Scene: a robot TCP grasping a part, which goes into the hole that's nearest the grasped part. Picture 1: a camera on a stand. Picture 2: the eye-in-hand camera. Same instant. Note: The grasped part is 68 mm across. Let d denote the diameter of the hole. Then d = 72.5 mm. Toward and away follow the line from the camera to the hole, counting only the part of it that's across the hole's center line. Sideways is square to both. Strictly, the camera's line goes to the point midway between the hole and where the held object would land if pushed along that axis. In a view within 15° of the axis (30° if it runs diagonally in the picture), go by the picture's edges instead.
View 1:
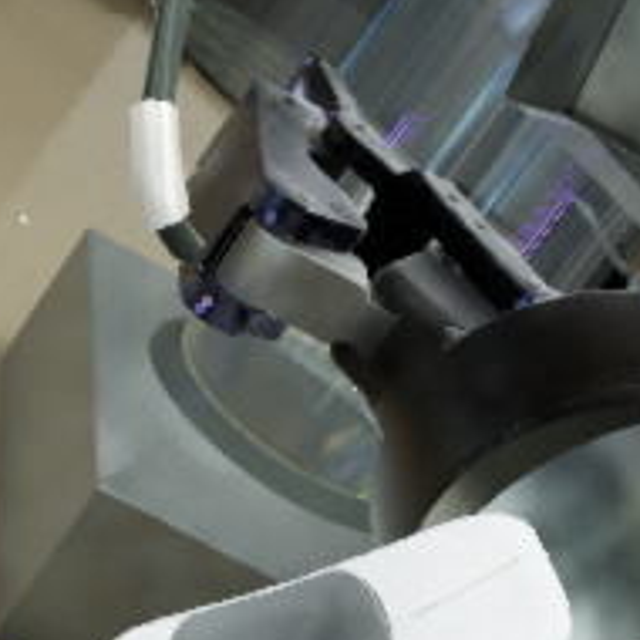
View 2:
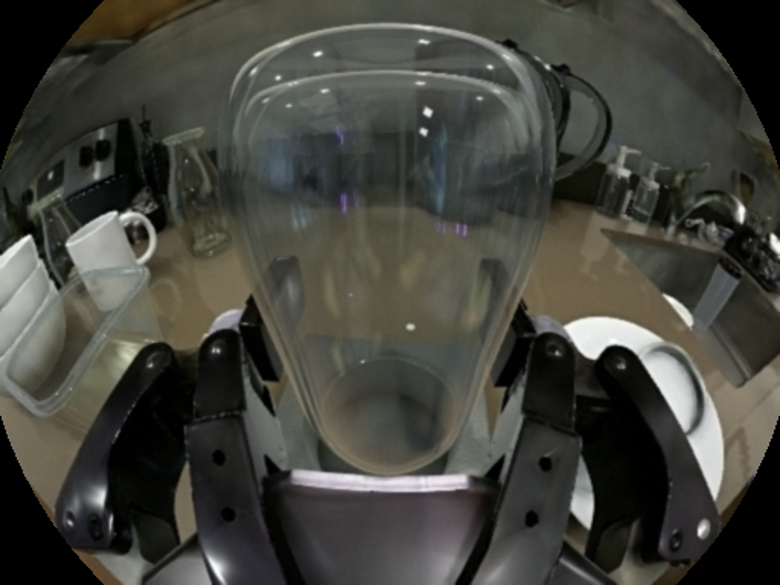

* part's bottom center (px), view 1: (299,409)
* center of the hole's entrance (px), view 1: (285,422)
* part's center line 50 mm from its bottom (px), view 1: (425,236)
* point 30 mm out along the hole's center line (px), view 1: (361,320)
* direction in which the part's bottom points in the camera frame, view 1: [-0.50, 0.76, 0.41]
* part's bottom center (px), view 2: (389,409)
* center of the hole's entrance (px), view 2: (382,420)
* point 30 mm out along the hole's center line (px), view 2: (381,385)
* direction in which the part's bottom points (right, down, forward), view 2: [0.00, 0.78, 0.63]
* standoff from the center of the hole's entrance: 2.3 mm
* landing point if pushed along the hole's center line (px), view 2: (389,412)
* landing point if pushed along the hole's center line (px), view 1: (293,416)

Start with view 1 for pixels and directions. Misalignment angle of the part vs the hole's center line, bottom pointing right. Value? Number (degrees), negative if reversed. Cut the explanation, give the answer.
0.5

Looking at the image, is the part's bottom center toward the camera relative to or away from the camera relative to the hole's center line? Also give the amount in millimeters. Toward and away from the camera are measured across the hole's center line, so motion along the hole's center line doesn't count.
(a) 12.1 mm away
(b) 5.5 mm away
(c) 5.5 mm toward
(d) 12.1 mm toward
b

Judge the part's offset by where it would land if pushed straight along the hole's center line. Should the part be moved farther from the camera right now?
No
